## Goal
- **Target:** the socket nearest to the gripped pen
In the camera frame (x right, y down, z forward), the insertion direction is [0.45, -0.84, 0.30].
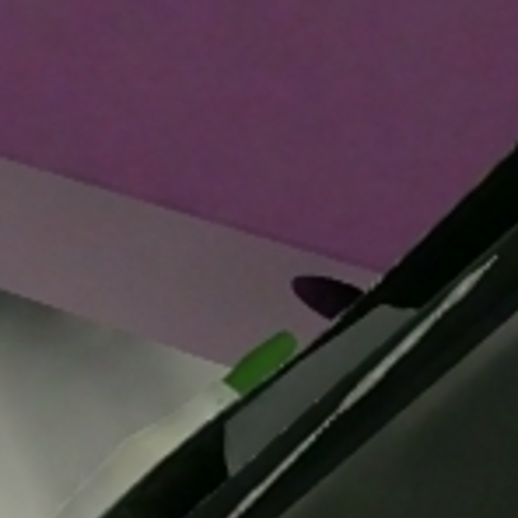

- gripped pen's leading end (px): [292, 334]
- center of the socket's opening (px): [350, 308]
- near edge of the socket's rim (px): [360, 288]
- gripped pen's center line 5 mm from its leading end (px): [251, 379]
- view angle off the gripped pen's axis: 72°
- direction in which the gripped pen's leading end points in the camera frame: [0.69, -0.69, 0.24]
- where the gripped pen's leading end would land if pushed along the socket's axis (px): [321, 272]
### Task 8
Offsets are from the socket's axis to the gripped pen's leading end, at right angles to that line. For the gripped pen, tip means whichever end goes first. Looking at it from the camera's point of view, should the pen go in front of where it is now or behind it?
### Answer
behind
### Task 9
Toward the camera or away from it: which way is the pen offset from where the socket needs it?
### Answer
Toward
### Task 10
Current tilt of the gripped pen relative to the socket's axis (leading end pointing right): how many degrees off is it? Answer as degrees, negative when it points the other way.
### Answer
17
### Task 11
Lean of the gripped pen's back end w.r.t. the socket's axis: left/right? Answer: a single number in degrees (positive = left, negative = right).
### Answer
17
